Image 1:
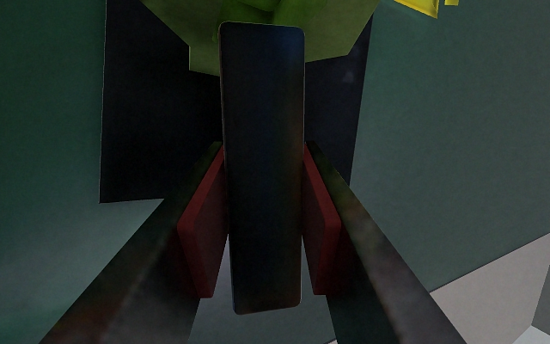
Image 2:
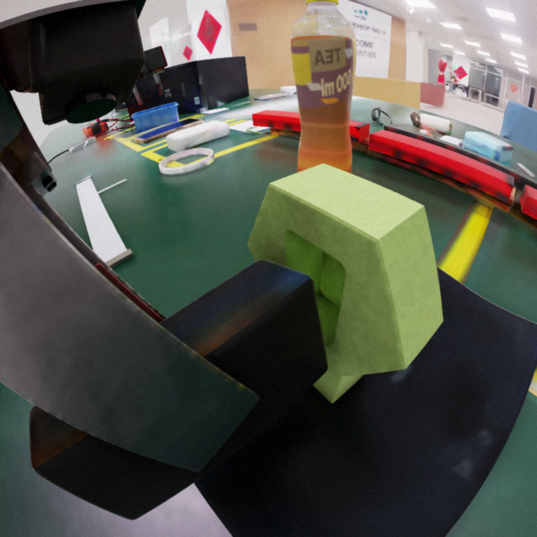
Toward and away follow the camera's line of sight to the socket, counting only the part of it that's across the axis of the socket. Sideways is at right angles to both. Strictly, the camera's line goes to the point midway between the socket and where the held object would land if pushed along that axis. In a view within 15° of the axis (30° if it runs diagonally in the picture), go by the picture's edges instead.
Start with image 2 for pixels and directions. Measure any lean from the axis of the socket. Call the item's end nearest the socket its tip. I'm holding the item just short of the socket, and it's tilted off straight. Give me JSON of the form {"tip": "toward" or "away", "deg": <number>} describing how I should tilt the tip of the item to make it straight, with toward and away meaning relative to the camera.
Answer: {"tip": "toward", "deg": 3}

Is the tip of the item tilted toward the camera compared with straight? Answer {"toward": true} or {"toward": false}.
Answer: {"toward": false}

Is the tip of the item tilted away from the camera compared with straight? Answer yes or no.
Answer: yes

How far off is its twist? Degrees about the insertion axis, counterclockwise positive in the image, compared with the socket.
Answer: +15

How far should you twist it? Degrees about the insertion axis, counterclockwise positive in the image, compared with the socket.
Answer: -15

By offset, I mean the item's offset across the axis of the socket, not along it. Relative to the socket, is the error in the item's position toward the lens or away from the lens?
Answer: Away from the lens

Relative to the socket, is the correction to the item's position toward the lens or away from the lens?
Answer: Toward the lens

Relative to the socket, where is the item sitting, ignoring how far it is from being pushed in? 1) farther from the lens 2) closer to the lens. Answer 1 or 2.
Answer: 1

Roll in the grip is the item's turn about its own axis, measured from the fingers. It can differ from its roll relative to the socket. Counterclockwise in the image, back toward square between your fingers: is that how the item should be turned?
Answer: Yes

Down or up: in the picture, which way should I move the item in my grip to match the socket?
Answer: up

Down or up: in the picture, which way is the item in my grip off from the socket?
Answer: down

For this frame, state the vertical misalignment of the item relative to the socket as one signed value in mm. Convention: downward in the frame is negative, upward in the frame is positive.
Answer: -3.2 mm

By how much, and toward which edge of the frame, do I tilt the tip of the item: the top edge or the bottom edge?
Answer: 4° toward the bottom edge
